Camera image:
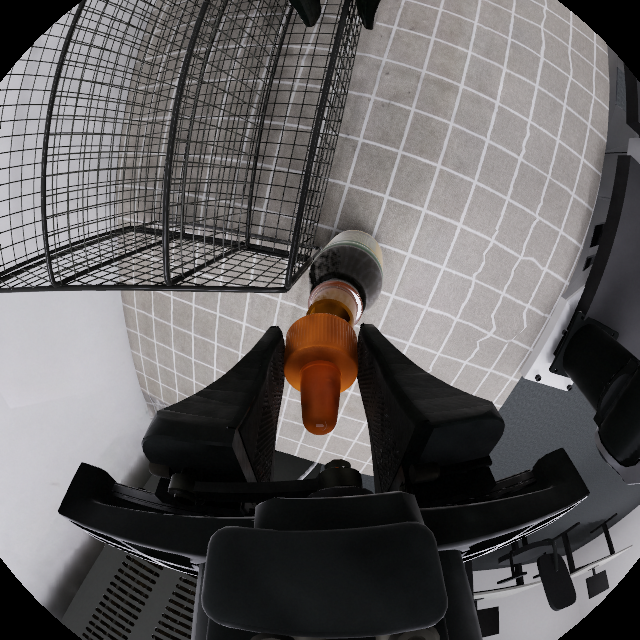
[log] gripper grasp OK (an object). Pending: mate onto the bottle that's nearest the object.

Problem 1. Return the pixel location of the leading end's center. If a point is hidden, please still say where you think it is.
(321, 342)

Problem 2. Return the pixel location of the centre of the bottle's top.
(329, 321)

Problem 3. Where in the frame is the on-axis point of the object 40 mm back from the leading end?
(319, 416)

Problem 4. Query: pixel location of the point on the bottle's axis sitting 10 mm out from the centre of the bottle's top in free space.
(325, 331)

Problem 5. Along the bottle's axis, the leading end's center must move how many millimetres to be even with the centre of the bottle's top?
20 mm

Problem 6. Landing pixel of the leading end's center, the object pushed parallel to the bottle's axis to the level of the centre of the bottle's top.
(328, 322)

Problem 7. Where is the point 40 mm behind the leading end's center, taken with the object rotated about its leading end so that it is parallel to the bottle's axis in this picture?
(297, 403)

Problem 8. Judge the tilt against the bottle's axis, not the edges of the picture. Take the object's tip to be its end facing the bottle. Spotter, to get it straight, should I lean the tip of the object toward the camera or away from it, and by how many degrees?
Away from the camera, 5°

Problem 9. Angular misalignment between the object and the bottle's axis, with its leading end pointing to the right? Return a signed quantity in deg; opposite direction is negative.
-12

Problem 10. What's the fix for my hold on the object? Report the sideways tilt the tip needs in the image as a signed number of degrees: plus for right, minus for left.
12°

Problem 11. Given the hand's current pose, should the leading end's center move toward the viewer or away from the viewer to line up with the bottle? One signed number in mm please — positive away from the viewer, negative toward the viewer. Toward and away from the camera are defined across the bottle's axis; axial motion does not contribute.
0

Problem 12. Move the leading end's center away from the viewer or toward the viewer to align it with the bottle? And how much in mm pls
0 mm

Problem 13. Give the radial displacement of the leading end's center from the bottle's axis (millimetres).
0 mm
